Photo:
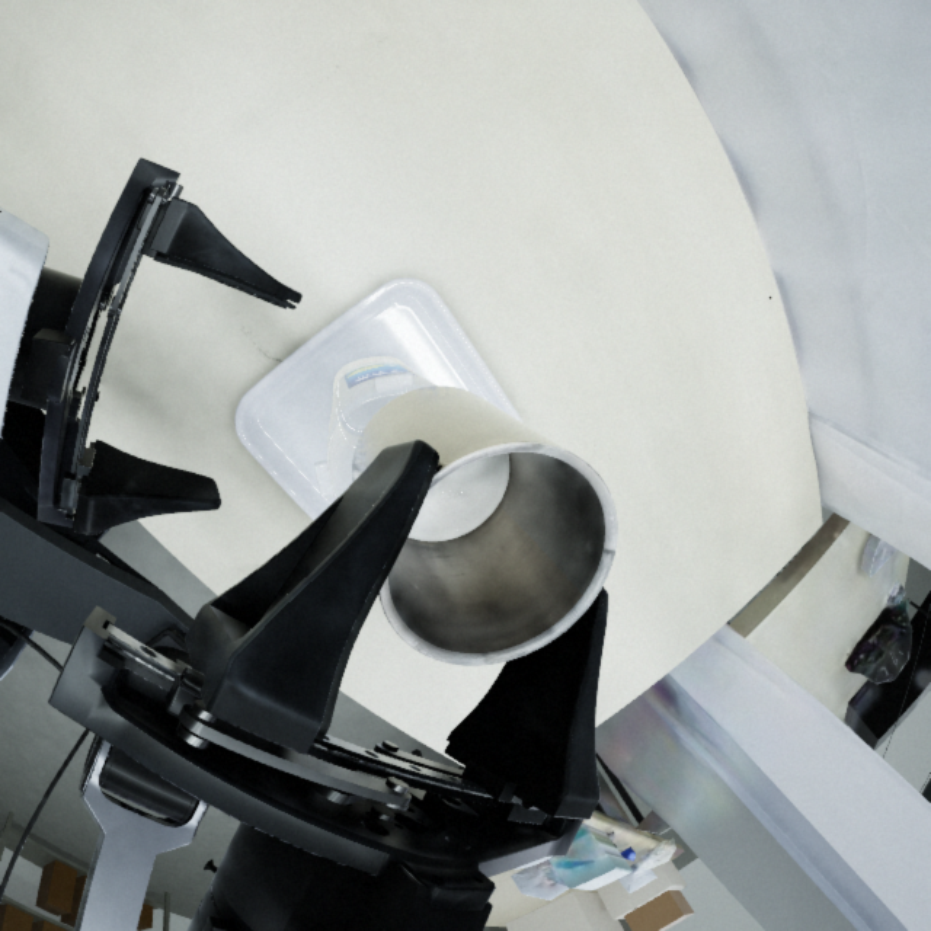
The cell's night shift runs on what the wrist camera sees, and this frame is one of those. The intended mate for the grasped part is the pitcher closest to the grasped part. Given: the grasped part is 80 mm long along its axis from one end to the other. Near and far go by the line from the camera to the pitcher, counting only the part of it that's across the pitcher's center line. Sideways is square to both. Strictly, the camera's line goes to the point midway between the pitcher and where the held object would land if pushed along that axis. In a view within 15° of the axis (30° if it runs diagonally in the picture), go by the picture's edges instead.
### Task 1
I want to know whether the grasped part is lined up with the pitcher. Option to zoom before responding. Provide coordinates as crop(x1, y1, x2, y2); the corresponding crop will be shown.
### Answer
crop(270, 320, 610, 660)
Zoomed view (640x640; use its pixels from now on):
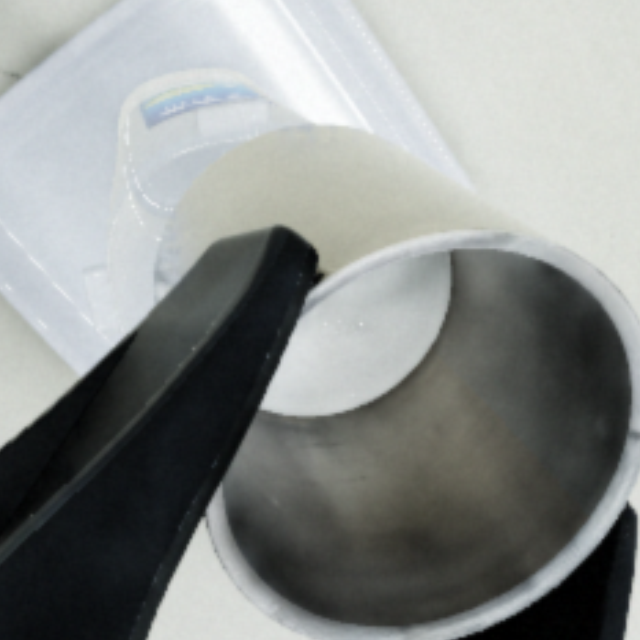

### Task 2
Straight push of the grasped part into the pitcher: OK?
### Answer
No. Shift the grasped part 9.8 mm left and 6.9 mm farther from the camera. Then push it straight in.
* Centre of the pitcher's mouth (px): (264, 280)
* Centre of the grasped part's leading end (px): (312, 279)
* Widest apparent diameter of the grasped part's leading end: 314 px
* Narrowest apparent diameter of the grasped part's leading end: 286 px
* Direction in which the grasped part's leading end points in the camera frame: [-0.30, -0.33, 0.90]
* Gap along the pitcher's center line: 29.4 mm
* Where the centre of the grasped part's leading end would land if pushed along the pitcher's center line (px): (285, 238)
